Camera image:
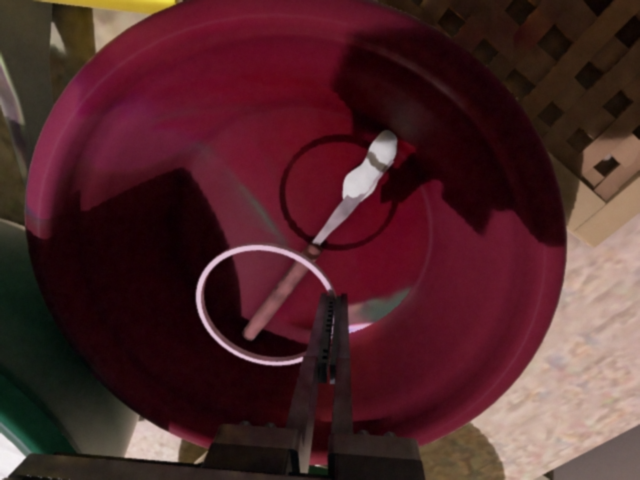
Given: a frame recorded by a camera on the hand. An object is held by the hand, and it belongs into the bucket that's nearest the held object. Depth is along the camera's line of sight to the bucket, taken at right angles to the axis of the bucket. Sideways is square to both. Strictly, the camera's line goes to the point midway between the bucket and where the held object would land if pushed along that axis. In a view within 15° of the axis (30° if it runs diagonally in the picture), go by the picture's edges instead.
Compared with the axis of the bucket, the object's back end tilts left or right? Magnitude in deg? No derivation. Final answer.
1° left

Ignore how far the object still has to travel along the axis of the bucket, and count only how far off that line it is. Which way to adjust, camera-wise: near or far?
Near.
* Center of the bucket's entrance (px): (279, 301)
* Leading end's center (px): (267, 306)
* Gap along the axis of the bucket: 3.6 mm
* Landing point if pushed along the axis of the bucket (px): (269, 303)
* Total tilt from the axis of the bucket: 1°
